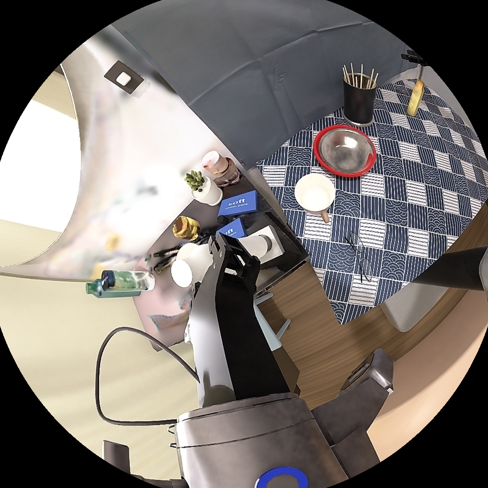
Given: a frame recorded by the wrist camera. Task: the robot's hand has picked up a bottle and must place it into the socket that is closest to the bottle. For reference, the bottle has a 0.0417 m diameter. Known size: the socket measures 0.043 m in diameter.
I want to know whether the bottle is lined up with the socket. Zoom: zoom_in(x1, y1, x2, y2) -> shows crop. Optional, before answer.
zoom_in(200, 200, 300, 300)
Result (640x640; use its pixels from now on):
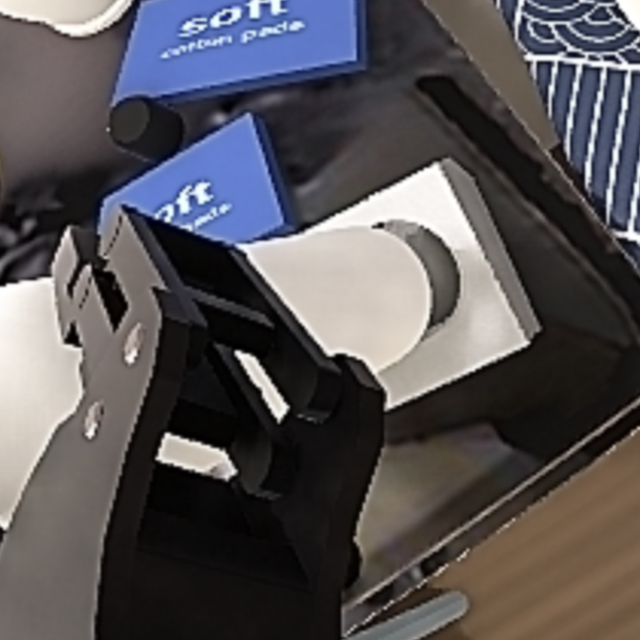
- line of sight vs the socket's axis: 14 degrees
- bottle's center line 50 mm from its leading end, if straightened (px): (318, 333)
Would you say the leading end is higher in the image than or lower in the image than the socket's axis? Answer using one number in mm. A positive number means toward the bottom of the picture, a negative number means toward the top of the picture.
-5.2
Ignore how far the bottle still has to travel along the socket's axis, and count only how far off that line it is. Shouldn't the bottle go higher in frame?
No
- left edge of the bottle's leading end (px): (294, 293)
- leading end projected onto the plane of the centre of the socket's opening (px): (398, 267)
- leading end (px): (361, 297)
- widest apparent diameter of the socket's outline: 126 px
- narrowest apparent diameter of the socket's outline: 121 px
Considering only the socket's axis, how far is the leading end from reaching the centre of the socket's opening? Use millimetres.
Hard to tell from nearly end-on: probably 29 to 69 mm. A side view would settle it.
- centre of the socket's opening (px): (397, 283)
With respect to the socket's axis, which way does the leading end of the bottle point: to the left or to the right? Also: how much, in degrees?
right, 6 degrees
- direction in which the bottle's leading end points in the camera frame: [0.37, -0.10, 0.92]
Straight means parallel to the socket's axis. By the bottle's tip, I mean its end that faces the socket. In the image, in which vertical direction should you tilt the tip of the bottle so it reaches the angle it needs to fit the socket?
Up
